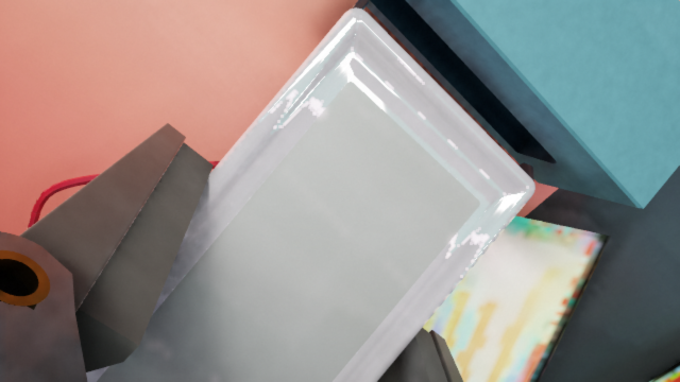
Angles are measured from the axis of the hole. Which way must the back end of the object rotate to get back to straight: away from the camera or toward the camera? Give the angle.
Toward the camera, 2°
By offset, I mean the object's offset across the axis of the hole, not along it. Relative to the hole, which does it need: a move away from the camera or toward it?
away
